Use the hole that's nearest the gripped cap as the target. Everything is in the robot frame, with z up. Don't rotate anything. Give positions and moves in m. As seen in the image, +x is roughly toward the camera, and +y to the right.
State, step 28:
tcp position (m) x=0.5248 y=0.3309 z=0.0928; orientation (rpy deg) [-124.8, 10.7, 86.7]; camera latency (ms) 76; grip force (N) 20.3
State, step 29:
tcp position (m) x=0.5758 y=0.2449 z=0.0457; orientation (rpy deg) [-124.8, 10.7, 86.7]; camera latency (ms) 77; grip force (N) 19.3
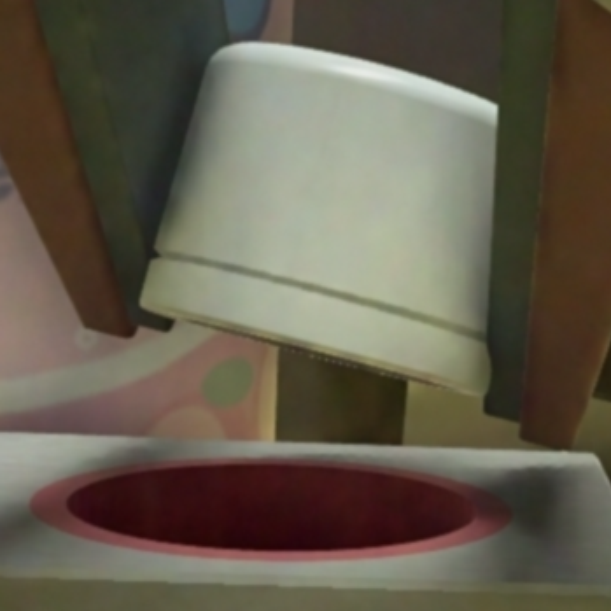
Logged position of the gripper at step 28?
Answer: x=0.5248 y=0.3309 z=0.0928

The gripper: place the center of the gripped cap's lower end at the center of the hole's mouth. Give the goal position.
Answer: x=0.5756 y=0.2422 z=0.0341

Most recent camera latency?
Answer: 77 ms
